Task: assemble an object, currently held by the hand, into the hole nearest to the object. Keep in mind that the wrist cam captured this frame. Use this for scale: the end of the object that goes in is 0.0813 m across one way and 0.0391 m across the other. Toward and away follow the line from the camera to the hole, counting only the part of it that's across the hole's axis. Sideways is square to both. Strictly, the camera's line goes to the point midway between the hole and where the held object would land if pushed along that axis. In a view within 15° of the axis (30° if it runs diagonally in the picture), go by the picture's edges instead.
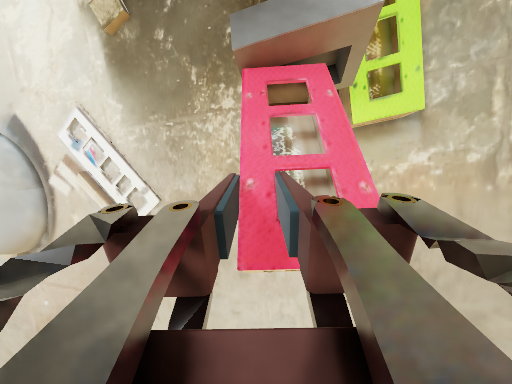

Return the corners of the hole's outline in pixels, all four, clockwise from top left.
(263,70), (352,44), (340,83), (269,100)
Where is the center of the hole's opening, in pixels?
(304,77)
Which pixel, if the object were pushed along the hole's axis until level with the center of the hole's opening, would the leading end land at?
(281,81)
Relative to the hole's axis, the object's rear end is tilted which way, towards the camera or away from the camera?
Towards
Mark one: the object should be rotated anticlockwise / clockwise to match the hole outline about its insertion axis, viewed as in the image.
anticlockwise
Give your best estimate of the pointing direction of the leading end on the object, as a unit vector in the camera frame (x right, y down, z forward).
[-0.02, -0.89, 0.46]
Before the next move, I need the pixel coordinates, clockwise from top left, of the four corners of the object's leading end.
(242,68), (325,63), (315,100), (246,105)
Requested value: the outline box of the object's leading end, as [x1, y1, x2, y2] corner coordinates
[242, 63, 325, 105]
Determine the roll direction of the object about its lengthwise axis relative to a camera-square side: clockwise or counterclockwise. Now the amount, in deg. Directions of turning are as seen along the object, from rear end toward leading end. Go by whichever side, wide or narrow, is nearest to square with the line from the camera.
Clockwise, 14°
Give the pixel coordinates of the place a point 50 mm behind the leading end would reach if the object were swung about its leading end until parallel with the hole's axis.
(288,125)
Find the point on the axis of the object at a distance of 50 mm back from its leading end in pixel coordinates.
(286,117)
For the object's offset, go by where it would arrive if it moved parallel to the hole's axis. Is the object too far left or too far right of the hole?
left
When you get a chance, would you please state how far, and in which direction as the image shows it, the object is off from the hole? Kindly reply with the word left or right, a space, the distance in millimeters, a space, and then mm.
left 24.6 mm
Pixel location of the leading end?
(281,86)
